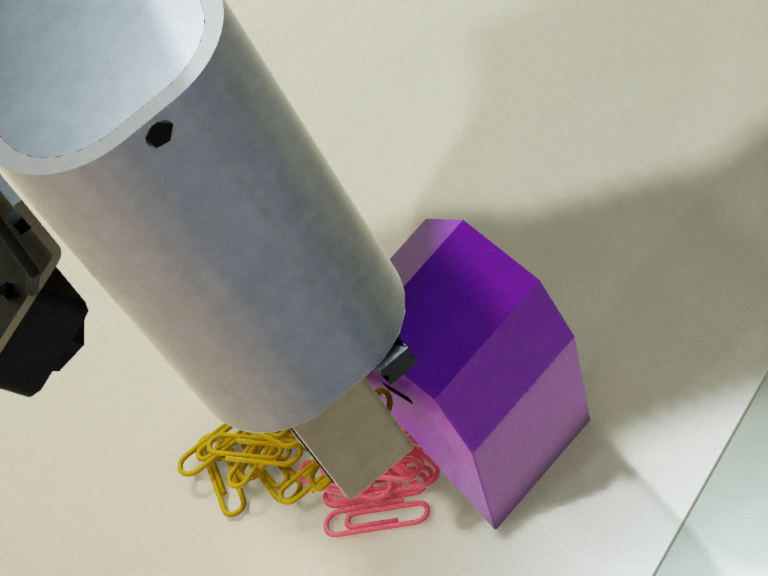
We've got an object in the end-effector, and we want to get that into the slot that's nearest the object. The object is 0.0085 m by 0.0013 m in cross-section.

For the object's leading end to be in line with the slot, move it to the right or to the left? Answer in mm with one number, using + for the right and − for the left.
1.8
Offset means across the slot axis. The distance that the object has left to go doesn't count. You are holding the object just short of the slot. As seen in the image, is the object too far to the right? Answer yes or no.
No
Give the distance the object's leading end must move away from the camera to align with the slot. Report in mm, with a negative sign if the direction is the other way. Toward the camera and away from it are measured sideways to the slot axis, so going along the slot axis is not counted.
1.0
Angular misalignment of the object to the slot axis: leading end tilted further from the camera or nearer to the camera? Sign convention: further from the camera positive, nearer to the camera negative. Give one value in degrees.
-23.1
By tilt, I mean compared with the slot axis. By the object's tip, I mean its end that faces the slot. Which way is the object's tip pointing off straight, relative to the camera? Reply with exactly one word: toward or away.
toward
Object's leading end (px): (388, 391)
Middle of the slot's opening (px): (397, 392)
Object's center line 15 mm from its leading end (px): (350, 441)
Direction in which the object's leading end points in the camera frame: [0.59, -0.79, -0.17]
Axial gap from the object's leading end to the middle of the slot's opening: 1.3 mm
